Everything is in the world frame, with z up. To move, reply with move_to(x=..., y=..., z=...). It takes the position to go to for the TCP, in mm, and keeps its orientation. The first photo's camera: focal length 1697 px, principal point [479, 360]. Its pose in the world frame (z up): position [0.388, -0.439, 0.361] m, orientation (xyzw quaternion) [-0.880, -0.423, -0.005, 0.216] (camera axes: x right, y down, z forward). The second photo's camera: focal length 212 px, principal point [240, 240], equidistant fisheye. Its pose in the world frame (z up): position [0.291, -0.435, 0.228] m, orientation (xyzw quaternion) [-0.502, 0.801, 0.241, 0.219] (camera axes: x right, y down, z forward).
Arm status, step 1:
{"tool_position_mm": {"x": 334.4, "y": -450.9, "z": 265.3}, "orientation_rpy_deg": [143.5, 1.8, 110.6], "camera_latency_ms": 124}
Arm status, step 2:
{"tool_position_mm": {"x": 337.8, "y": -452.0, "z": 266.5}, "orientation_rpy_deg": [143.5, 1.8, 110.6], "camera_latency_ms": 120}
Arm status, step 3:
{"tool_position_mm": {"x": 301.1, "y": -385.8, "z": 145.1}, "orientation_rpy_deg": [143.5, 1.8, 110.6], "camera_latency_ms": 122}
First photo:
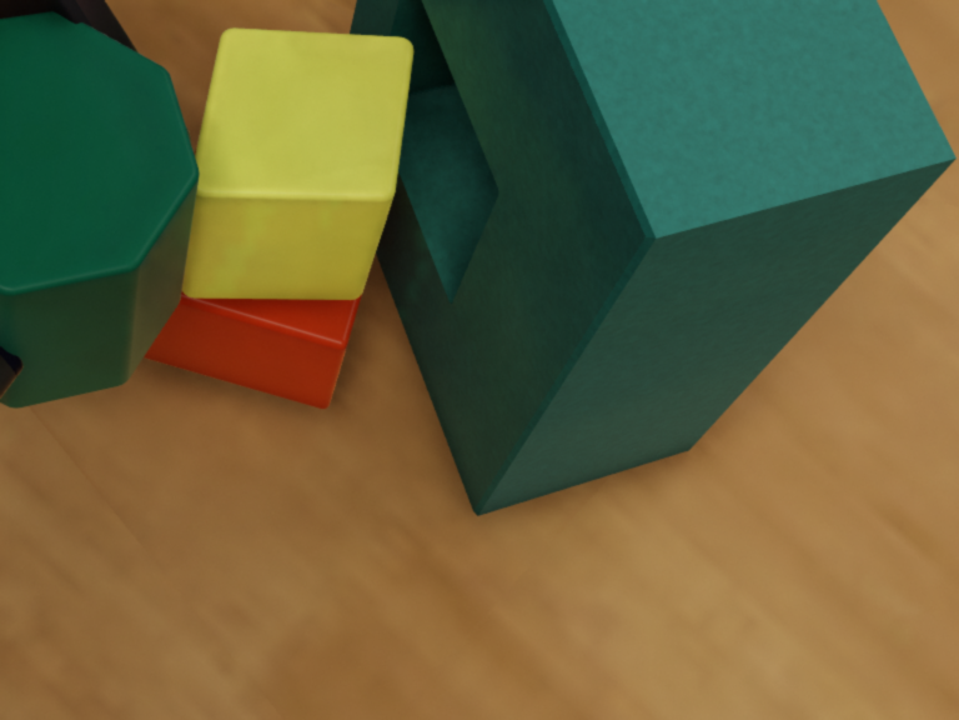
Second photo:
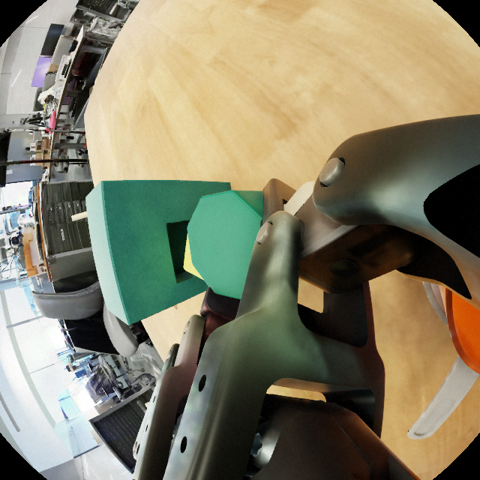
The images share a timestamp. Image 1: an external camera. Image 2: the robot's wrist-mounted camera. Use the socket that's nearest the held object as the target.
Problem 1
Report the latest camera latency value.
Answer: 122 ms
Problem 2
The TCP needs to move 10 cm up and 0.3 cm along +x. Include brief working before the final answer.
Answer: Now at {"x": 301.1, "y": -385.8, "z": 145.1}
Move by {"x": 3.0, "y": 0.0, "z": 100.0}
x: 301.1 + 3.0 = 304.1
y: -385.8 + 0.0 = -385.8
z: 145.1 + 100.0 = 245.1
=> move_to(x=304.1, y=-385.8, z=245.1)
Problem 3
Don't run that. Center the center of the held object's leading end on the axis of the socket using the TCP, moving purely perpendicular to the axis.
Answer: move_to(x=293.9, y=-383.2, z=125.7)
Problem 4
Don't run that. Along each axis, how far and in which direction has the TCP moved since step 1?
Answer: {"x": -33.3, "y": 65.1, "z": -120.2}
